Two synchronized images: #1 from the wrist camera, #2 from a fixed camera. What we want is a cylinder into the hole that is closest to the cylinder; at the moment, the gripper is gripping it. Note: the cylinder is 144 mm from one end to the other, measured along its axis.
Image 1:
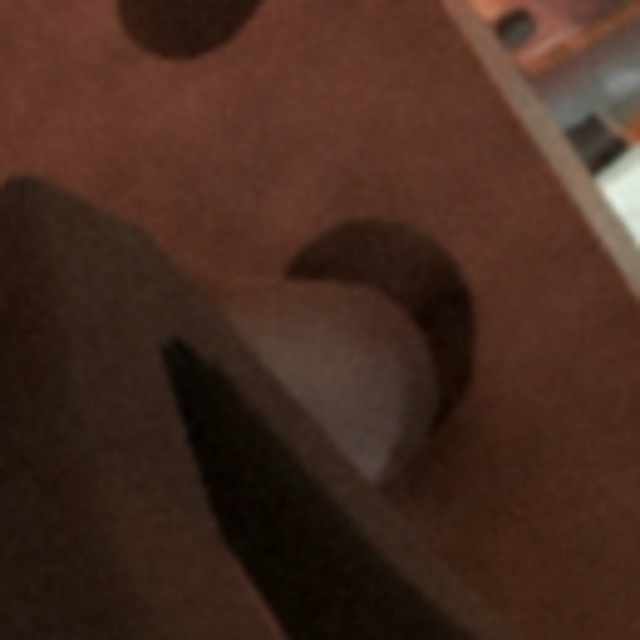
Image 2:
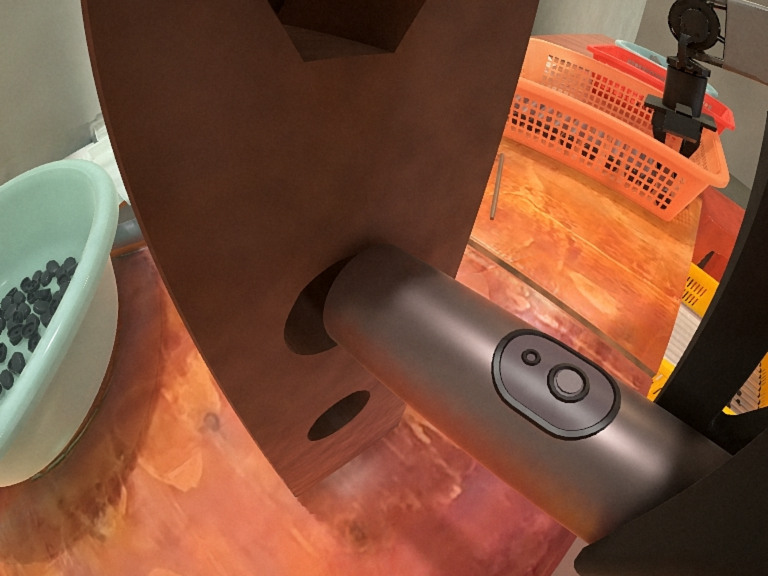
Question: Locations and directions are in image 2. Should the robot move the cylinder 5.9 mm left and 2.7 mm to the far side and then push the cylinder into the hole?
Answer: No. Swing the cylinder's rear end 7° left and 9° to the far side, pivoting on its leading end. Then make that move, and slide it straight in.
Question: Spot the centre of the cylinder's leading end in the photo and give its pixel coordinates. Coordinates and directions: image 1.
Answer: (344, 383)
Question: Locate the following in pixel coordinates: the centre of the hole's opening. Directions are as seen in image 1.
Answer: (367, 333)
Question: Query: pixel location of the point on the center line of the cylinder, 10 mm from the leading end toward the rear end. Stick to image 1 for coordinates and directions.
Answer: (309, 387)
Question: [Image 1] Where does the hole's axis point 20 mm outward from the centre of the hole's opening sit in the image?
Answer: (291, 298)
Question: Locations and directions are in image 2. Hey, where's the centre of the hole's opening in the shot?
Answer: (340, 307)
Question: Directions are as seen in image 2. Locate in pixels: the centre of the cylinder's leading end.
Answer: (369, 295)
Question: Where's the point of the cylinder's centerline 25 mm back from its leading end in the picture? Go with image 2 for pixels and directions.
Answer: (469, 367)
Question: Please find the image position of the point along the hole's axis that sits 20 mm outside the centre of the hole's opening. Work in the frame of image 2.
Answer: (403, 375)
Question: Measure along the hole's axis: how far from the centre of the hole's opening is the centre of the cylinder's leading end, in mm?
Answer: 4.1 mm
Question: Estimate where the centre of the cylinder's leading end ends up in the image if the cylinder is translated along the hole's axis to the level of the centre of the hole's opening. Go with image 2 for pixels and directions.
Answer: (356, 283)
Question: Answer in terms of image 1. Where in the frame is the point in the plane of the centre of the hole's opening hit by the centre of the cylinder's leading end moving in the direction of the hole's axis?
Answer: (358, 388)
